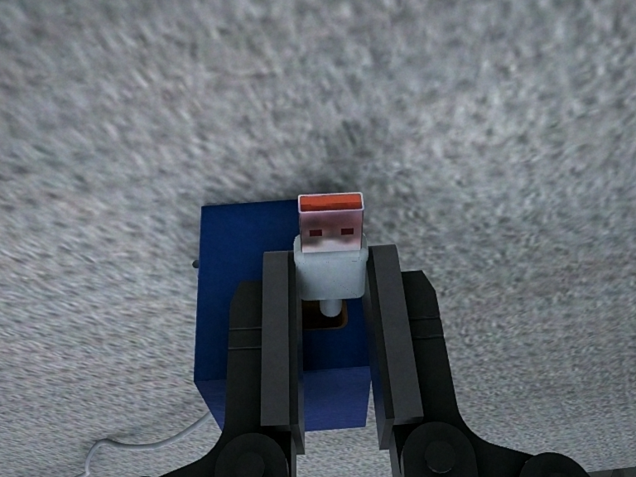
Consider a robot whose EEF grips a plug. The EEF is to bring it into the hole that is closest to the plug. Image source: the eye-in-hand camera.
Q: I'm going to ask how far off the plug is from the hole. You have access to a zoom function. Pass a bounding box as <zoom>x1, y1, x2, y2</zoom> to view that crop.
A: <zoom>220, 170, 410, 360</zoom>
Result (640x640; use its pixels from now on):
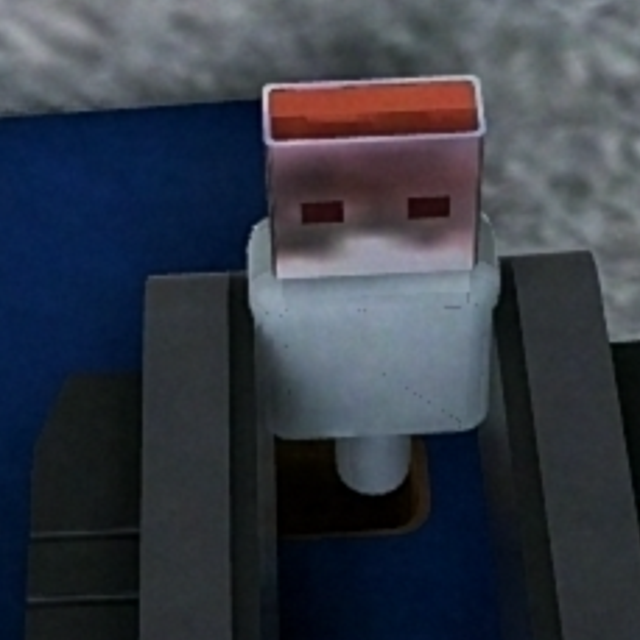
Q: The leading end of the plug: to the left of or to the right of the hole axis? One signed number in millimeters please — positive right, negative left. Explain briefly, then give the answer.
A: Leading end at [373, 465], hole at [304, 483]
Gap along the axis ≈ 2.7 mm
Pushed straight in, it lands at [373, 483]
Its miss has a component of 69.2 px right
Scale that way ≈ 14.34 px/mm
Offset = 69.2 / 14.34 = 4.8 mm
Answer: 4.8
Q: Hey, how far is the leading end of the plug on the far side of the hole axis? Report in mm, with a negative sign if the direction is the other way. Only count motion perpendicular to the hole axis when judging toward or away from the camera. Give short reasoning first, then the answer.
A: Leading end at [373, 465], hole at [304, 483]
Gap along the axis ≈ 2.7 mm
Pushed straight in, it lands at [373, 483]
Its miss has a component of 3.7 px to the near side
Scale that way ≈ 12.9 px/mm
Offset = 3.7 / 12.9 = 0.3 mm
Answer: -0.3
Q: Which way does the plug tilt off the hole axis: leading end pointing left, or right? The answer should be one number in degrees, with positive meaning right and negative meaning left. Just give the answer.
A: -1
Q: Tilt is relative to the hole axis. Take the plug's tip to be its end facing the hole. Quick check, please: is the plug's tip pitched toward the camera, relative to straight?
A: Yes
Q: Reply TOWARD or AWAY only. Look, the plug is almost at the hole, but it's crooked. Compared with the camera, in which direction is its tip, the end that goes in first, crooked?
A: TOWARD
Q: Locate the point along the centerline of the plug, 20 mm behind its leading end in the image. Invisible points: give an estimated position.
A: [373, 292]
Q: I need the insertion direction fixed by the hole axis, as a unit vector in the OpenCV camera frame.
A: [0.03, 0.55, 0.84]
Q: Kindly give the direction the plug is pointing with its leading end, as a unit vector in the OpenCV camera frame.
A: [0.02, 0.62, 0.78]
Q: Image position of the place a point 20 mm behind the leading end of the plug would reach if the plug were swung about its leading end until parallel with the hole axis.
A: [369, 317]
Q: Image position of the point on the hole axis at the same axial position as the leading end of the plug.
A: [302, 466]
